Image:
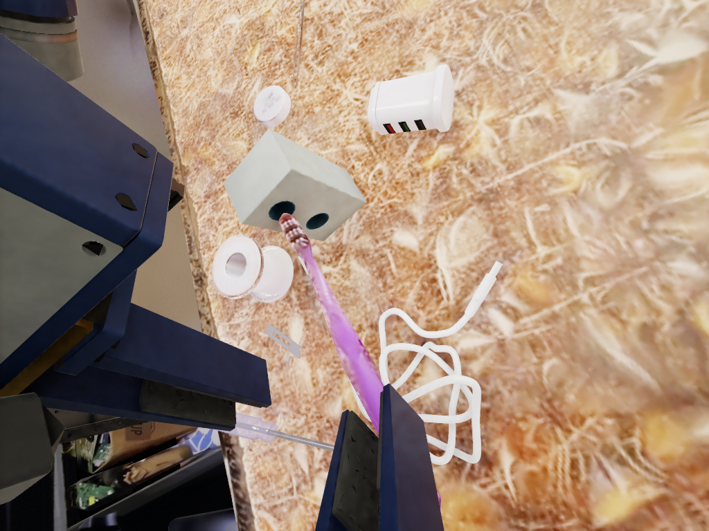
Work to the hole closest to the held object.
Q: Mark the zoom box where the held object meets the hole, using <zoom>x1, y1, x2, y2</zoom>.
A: <zoom>230, 170, 330, 270</zoom>
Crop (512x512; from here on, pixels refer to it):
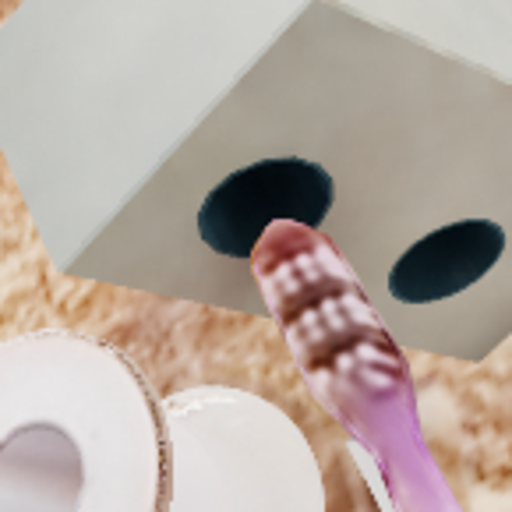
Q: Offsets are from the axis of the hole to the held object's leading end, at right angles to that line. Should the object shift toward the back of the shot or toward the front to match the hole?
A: Toward the front
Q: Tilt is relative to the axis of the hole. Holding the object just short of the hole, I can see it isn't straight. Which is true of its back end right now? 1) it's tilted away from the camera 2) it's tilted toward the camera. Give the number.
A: 2
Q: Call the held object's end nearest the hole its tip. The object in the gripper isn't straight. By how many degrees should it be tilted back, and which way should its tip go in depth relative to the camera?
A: 7°, tip toward the camera
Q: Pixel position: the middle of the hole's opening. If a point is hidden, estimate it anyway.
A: (266, 210)
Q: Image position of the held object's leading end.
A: (284, 236)
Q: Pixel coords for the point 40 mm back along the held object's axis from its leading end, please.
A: (398, 463)
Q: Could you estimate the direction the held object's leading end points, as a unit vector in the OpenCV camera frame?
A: [-0.44, -0.77, 0.47]
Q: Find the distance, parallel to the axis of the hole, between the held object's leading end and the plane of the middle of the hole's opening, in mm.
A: 3.1 mm
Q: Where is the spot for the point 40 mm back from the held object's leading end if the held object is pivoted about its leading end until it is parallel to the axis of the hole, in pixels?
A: (408, 478)
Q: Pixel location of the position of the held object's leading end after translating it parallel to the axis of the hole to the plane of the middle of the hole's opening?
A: (275, 218)
